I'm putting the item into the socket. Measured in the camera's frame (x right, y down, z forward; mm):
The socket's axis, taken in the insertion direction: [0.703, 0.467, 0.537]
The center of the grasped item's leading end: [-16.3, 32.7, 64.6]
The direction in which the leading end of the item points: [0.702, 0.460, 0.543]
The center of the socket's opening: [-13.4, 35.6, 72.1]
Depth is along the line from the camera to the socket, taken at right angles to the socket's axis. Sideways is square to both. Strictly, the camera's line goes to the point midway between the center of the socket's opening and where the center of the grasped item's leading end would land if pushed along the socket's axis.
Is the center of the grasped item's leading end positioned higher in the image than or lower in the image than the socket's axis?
Lower
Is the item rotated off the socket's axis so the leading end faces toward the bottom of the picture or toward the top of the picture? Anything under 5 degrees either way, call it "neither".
neither
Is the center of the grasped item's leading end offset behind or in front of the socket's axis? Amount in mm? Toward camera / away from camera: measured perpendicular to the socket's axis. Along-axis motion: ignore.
3.9 mm in front
